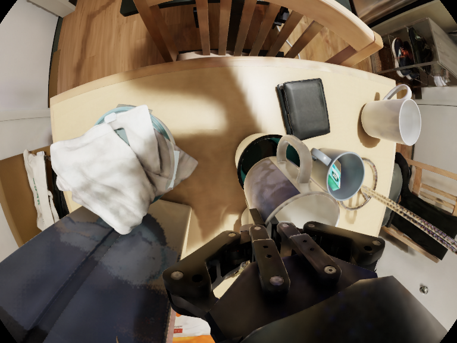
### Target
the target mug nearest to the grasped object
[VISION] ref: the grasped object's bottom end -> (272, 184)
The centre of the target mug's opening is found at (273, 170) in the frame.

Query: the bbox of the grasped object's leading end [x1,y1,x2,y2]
[243, 155, 299, 208]
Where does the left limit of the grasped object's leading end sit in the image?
(243, 185)
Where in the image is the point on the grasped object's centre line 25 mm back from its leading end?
(279, 193)
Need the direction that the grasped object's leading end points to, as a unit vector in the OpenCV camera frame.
[-0.09, -0.38, 0.92]
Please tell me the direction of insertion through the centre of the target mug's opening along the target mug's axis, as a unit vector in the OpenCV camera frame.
[-0.04, -0.26, 0.97]
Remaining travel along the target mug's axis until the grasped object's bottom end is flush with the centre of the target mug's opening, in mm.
Can't tell exactly from this far: roughly 15 to 43 mm. A closer look would help.
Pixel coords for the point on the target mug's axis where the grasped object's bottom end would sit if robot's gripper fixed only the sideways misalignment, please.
(280, 177)
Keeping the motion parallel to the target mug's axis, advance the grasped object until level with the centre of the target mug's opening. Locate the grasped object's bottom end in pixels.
(266, 176)
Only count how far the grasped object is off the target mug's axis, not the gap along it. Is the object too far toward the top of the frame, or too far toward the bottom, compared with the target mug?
Too far toward the bottom
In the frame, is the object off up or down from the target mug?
down
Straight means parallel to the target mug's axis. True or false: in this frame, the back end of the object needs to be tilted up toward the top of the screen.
True
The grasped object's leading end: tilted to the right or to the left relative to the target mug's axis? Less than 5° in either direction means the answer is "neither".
neither
